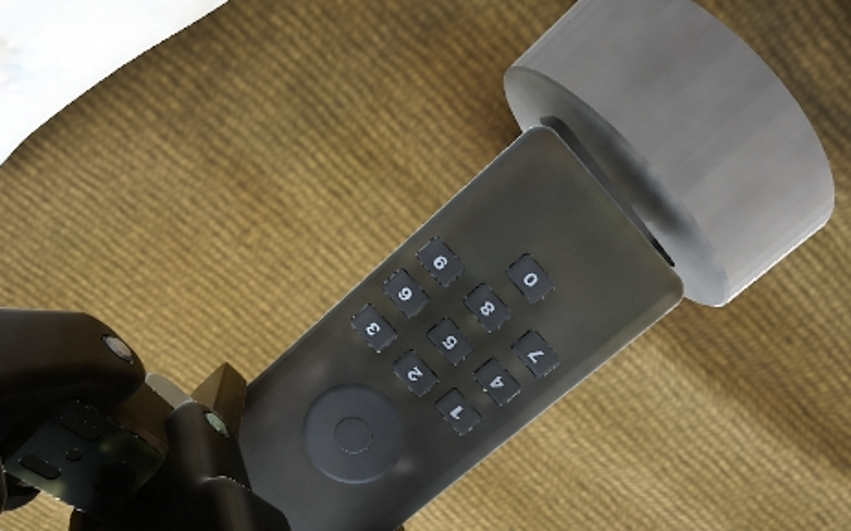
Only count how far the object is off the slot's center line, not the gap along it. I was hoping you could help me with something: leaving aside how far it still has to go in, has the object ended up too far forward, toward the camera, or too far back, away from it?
forward
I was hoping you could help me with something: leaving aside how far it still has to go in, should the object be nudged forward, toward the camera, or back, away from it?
back
